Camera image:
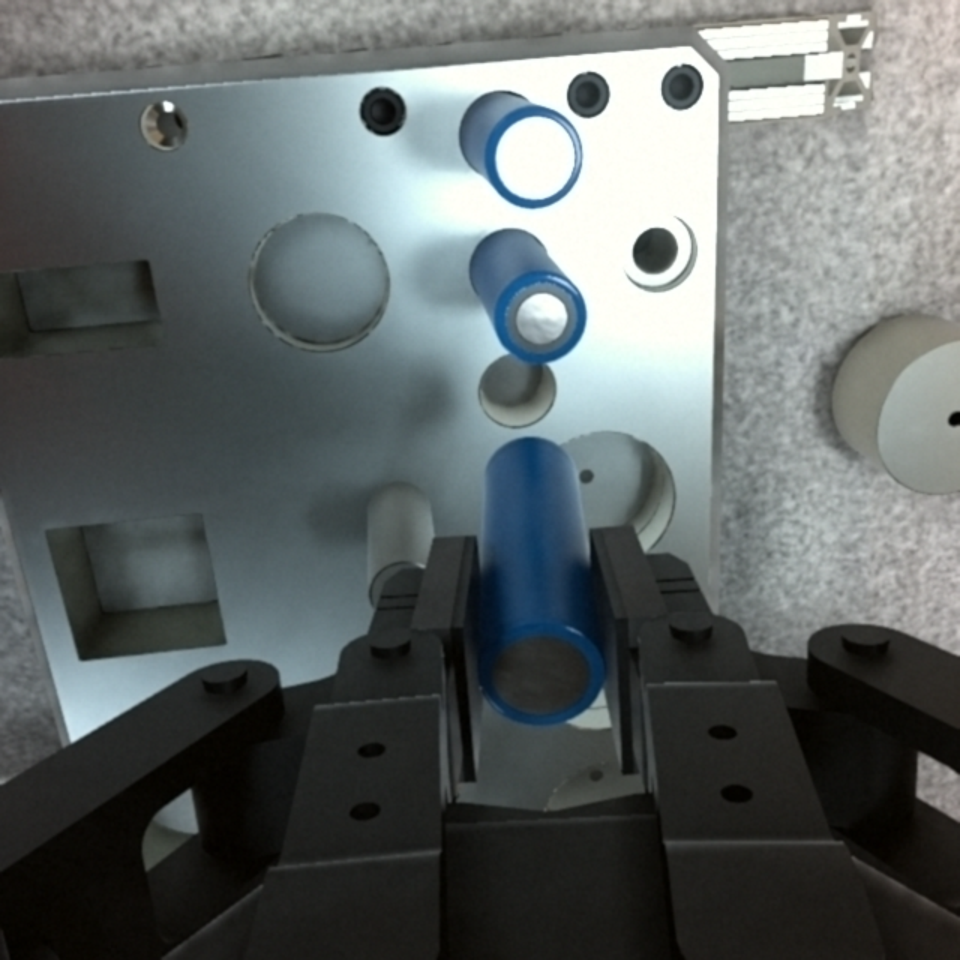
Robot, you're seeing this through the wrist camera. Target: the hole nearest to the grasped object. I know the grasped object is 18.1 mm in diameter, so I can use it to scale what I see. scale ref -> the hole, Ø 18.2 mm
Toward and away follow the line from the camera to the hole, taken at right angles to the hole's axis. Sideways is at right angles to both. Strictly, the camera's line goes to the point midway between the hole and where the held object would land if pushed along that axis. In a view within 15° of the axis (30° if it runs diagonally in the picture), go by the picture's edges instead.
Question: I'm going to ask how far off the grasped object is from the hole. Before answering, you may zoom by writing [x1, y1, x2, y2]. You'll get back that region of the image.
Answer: [250, 220, 740, 710]
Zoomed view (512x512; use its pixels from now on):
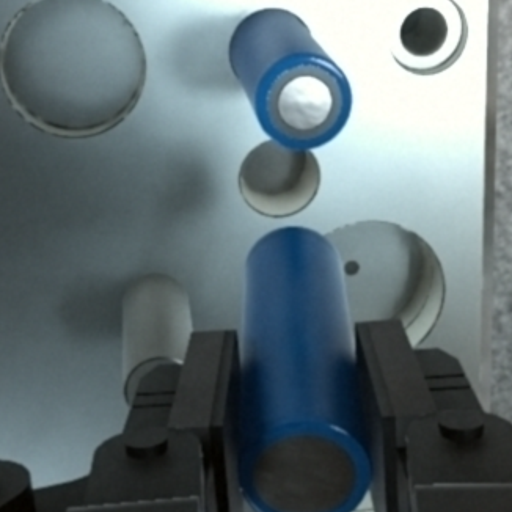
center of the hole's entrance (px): (279, 178)
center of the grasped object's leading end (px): (292, 268)
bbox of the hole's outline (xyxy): [240, 140, 318, 215]
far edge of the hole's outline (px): (294, 212)
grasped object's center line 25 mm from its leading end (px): (296, 334)
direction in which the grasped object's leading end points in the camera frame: [0.02, -0.44, 0.90]
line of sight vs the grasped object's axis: 26.0 degrees
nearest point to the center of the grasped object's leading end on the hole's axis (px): (320, 266)
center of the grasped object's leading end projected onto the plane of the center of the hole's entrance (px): (257, 179)
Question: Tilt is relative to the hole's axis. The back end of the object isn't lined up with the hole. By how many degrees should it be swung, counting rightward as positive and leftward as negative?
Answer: +8.0°
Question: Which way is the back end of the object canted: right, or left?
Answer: It's canted left.
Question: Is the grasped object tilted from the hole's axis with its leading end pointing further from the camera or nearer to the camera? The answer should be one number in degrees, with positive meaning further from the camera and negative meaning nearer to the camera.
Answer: -0.5
